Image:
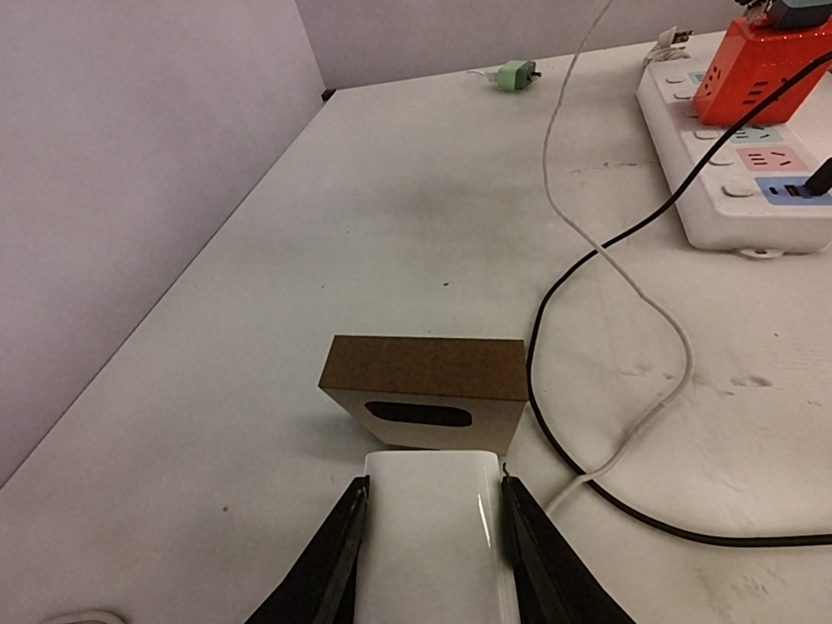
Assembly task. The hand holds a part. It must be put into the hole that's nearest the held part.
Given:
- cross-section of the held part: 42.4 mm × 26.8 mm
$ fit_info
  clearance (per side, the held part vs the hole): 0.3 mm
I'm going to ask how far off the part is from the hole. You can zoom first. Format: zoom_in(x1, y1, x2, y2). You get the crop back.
zoom_in(190, 214, 600, 624)
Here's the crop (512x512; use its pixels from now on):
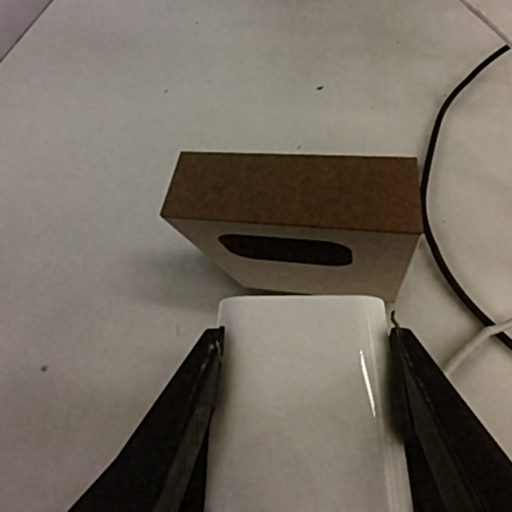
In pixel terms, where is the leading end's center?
x=301, y=307
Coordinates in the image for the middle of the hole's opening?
x=285, y=251
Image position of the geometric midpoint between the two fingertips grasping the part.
x=301, y=352
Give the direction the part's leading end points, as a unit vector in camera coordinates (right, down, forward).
[0.01, -0.79, 0.61]
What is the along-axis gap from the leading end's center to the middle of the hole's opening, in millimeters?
17.6
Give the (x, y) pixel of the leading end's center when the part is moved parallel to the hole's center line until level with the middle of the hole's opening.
x=307, y=242
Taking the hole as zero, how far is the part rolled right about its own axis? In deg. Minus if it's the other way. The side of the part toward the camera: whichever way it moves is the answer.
4
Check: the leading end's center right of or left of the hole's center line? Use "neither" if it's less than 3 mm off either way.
right
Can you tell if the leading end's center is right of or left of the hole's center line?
right
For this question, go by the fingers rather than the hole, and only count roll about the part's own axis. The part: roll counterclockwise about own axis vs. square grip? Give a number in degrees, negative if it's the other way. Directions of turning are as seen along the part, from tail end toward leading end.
4
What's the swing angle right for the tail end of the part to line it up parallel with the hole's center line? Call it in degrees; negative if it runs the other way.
-7
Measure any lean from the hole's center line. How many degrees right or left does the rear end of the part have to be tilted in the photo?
7° left.
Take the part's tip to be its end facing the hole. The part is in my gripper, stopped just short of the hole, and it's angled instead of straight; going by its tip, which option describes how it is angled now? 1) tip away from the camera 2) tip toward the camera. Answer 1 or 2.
1
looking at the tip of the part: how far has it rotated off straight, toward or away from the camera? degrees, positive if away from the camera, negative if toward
+3°
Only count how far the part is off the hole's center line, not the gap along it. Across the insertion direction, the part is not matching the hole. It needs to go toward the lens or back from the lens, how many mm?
Back from the lens, 12.8 mm.
